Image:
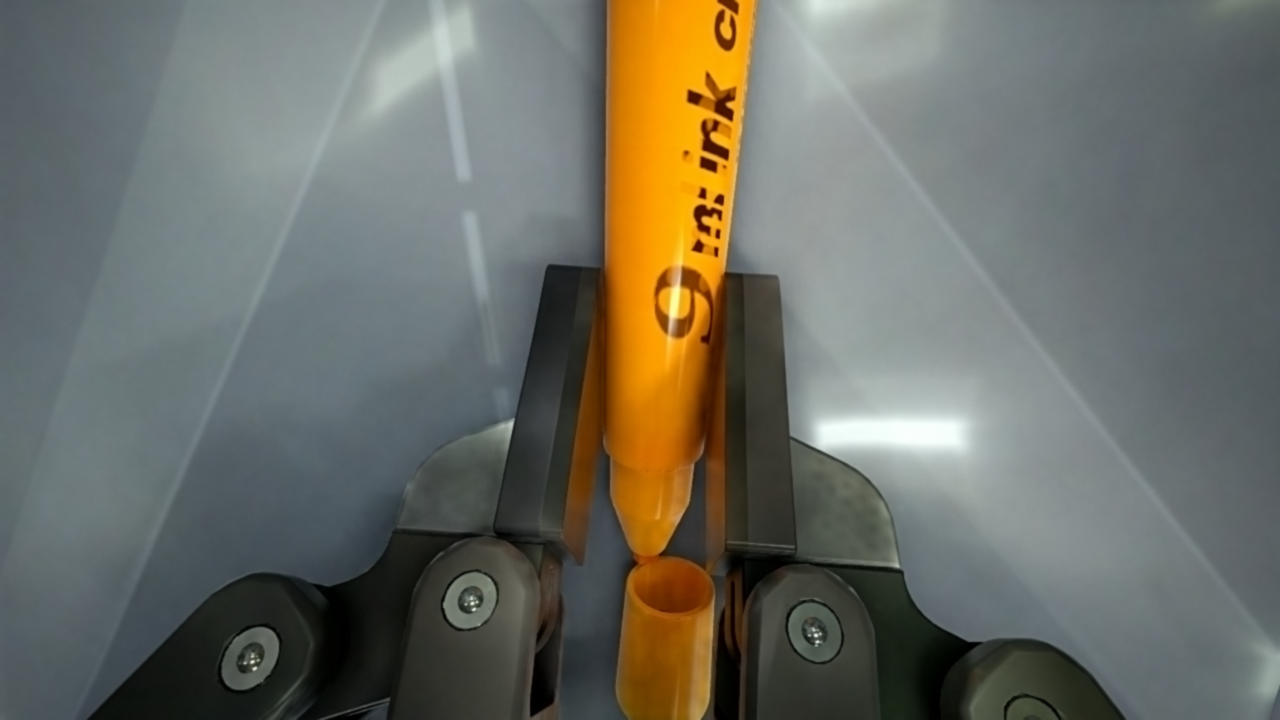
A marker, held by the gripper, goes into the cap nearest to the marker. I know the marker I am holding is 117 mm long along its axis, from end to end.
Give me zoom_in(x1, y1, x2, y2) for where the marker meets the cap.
zoom_in(520, 410, 760, 650)
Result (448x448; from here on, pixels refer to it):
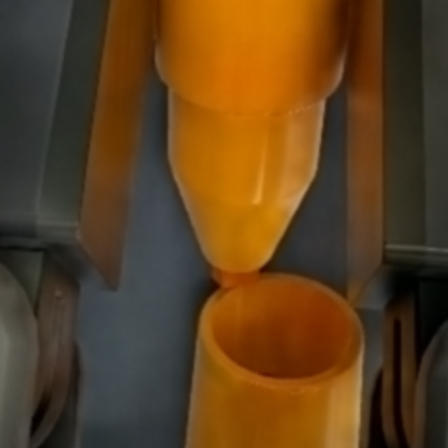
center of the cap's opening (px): (280,325)
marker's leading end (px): (239,285)
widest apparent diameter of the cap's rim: 141 px
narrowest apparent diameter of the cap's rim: 98 px
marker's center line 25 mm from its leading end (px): (253,71)
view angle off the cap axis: 50°
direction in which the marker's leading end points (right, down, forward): [-0.05, 0.92, 0.38]
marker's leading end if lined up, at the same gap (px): (282,312)
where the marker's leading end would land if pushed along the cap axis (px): (238,298)

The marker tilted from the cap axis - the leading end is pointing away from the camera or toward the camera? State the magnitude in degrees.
away, 5°

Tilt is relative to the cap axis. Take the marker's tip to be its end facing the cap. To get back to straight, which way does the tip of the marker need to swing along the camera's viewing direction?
Toward the camera

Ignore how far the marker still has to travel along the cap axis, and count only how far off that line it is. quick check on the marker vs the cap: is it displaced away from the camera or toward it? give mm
away from the camera, 3 mm

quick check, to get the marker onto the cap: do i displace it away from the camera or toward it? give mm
toward the camera, 3 mm

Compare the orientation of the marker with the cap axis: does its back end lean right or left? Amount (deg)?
0°

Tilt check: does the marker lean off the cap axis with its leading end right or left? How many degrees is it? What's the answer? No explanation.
0°
